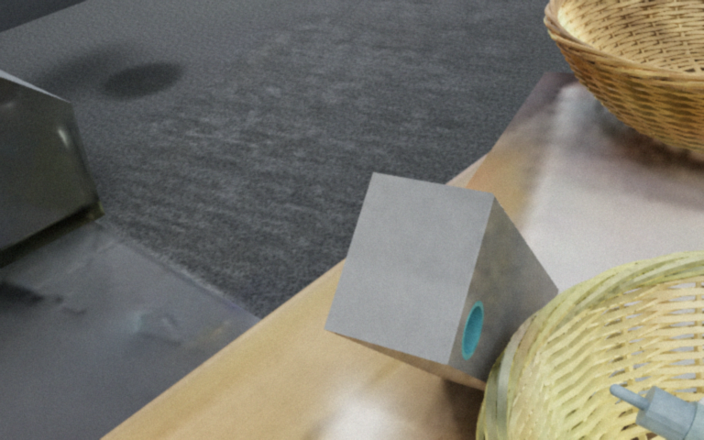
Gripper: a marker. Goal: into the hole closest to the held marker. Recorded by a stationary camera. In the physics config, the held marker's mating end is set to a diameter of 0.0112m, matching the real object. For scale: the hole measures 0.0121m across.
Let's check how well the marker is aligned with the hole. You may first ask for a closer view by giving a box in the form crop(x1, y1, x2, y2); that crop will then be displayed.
crop(324, 60, 704, 440)
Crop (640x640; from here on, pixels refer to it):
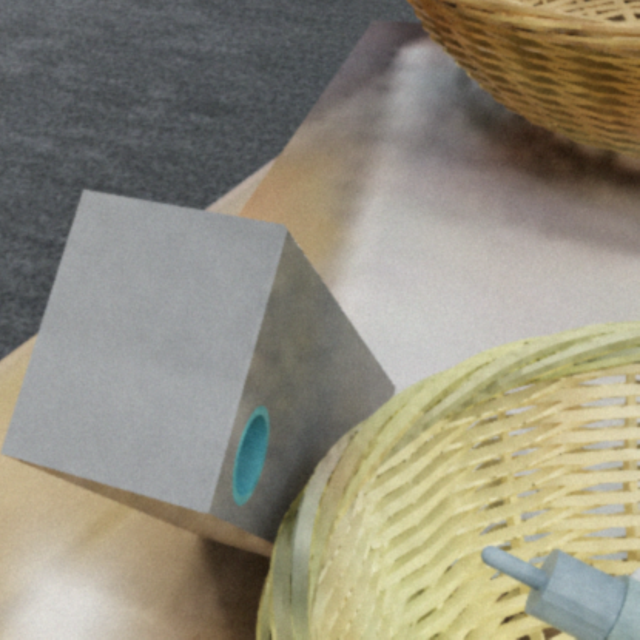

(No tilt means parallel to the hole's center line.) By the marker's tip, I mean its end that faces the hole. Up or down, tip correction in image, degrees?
Down 12°

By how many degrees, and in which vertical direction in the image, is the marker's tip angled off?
12° up

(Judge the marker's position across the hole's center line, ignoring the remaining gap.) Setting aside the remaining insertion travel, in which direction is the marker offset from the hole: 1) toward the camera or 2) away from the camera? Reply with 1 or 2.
1

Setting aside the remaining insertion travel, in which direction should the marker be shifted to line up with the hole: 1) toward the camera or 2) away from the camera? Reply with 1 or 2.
2

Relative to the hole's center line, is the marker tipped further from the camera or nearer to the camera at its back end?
Further

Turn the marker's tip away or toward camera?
away

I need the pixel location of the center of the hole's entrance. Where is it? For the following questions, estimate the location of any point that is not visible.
(251, 455)

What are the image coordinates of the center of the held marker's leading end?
(481, 551)

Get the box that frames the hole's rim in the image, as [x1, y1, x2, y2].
[235, 414, 266, 496]

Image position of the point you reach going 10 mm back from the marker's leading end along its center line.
(555, 588)

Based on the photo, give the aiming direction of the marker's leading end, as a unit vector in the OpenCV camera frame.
[-0.87, -0.43, 0.24]

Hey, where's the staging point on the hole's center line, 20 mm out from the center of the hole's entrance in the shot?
(388, 491)

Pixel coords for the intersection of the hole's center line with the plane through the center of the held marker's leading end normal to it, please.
(491, 519)

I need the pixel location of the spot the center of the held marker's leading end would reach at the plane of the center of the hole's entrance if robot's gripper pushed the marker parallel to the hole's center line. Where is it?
(238, 483)

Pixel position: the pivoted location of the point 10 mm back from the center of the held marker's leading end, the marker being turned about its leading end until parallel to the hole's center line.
(562, 573)
